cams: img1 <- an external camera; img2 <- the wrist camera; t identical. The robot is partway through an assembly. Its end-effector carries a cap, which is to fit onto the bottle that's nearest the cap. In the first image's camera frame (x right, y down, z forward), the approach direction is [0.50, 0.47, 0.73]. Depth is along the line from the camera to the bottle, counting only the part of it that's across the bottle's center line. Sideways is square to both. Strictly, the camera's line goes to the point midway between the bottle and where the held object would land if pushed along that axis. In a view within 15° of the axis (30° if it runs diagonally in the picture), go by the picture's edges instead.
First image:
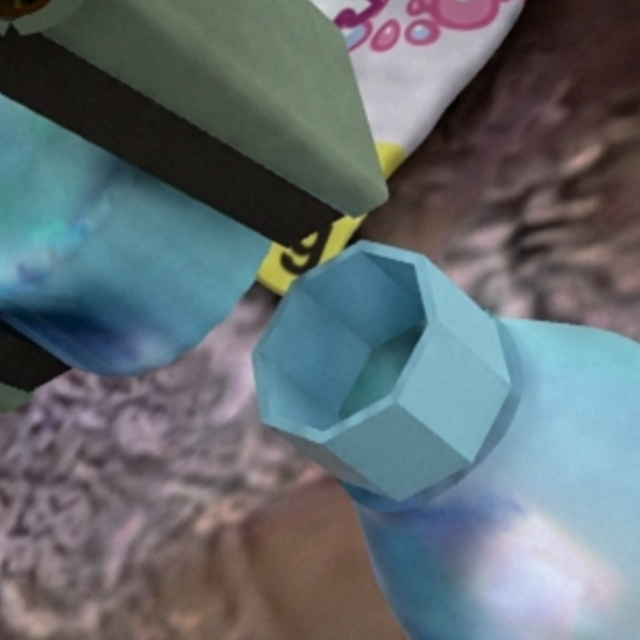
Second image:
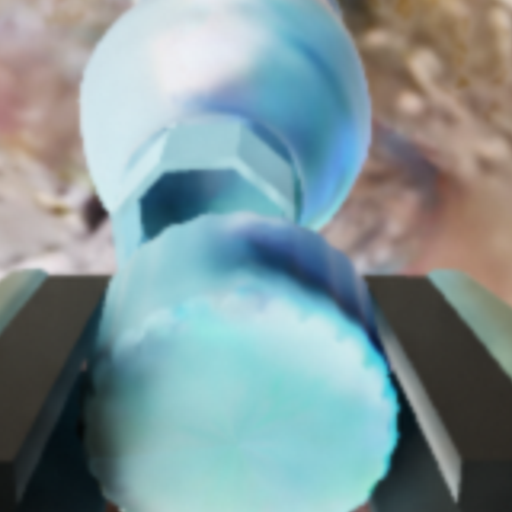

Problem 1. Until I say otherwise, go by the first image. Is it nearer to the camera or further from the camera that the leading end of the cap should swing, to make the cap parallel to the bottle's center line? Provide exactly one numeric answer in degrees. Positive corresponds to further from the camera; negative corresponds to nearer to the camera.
1
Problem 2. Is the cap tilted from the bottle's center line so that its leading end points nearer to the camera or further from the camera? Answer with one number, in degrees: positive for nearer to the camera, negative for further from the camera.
1
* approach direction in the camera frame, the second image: [-0.02, -0.60, 0.80]
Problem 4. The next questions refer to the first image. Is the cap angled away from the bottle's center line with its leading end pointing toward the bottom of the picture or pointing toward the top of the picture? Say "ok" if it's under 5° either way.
ok
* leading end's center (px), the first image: (165, 246)
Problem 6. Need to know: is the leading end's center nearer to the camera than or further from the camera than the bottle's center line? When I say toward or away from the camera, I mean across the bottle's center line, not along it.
further
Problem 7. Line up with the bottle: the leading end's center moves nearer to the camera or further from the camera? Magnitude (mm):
2.9 mm nearer
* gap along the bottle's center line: 25.3 mm
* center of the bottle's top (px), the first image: (341, 338)
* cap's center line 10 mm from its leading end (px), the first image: (101, 197)
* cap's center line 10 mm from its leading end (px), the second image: (238, 387)
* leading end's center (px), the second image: (238, 338)
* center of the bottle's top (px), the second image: (205, 244)
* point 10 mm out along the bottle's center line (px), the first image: (290, 296)
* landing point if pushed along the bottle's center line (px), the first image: (305, 356)
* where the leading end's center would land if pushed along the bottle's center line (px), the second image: (242, 246)
